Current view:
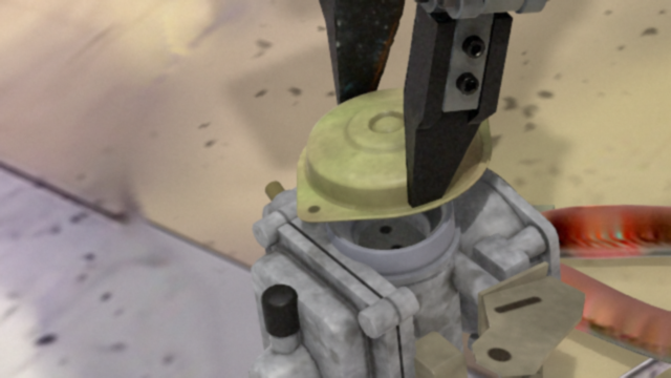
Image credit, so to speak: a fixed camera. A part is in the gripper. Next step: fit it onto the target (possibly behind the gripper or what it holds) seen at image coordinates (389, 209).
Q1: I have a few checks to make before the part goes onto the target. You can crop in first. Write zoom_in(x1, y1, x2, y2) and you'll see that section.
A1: zoom_in(250, 10, 520, 280)
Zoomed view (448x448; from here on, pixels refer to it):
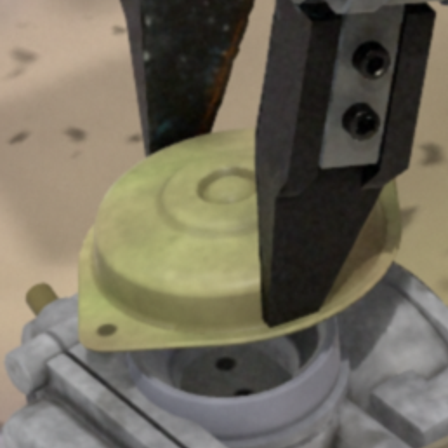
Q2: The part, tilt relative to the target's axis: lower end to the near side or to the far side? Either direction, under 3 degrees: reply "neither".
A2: near side
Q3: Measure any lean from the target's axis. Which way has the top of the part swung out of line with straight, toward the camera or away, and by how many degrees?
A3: Away from the camera, 4°
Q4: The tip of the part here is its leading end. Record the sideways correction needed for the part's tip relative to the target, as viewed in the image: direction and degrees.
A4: Left, 4°
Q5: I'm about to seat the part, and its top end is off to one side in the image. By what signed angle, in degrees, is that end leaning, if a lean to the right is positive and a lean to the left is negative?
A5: -4°
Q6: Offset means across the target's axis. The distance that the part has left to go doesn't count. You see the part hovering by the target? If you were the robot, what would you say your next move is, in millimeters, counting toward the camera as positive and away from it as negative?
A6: +9 mm
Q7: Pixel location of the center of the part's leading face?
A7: (239, 246)
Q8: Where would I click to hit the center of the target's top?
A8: (231, 331)
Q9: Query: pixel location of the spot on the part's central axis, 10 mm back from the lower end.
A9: (230, 195)
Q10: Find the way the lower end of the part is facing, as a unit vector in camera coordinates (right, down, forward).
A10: [0.16, 0.80, 0.58]
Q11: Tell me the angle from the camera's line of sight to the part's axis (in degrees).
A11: 55 degrees
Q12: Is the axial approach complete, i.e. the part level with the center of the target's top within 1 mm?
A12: no
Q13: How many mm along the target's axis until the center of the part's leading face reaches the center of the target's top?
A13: 10 mm
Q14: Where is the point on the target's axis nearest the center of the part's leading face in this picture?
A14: (226, 285)
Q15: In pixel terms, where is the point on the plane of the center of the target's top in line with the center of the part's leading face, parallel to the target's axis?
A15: (243, 292)
